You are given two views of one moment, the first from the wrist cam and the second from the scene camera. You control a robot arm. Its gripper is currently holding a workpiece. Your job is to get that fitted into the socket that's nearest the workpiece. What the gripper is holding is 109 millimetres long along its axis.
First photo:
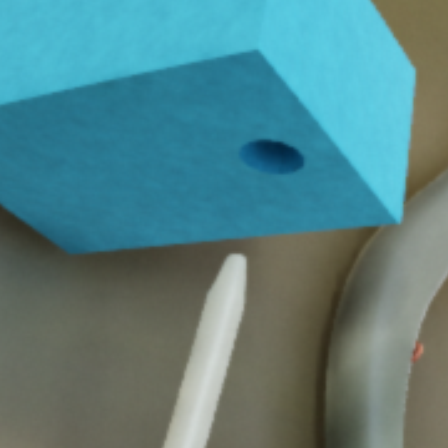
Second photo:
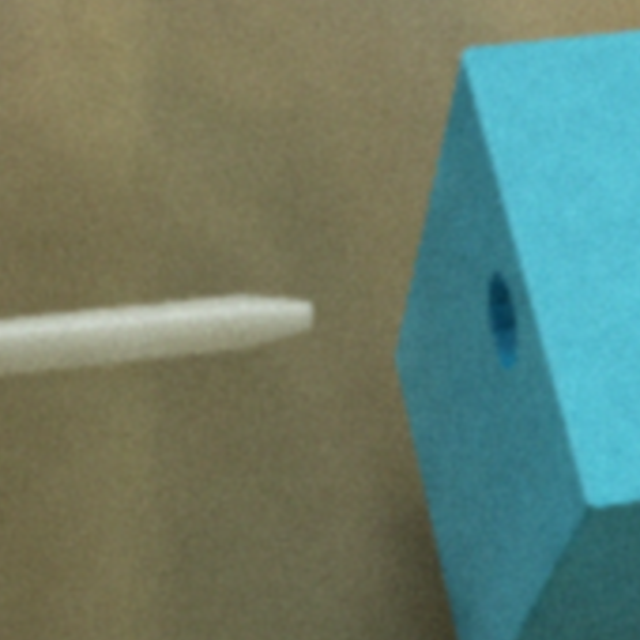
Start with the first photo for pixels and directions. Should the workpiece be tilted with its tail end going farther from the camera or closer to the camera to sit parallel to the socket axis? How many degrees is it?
1 degree farther

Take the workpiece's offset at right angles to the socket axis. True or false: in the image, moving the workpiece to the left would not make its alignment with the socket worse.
False

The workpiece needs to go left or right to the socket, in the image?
Right

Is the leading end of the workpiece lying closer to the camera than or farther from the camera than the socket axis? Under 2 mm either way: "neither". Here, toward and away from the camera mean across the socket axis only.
closer

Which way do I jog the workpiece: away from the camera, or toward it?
away
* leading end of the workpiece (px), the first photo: [237, 258]
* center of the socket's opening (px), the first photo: [271, 157]
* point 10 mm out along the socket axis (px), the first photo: [260, 222]
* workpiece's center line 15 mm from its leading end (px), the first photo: [207, 365]
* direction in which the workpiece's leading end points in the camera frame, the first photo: [0.27, -0.88, 0.39]
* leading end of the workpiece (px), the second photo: [311, 314]
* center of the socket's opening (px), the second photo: [502, 320]
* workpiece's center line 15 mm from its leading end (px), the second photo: [141, 332]
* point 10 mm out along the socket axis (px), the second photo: [395, 336]
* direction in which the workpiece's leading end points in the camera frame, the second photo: [0.98, -0.09, 0.16]
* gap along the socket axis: 16.9 mm
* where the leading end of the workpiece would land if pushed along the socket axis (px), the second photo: [493, 289]
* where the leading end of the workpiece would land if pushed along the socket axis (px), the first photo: [258, 144]

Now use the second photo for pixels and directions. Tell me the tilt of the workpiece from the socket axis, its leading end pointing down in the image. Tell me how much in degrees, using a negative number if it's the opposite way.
2
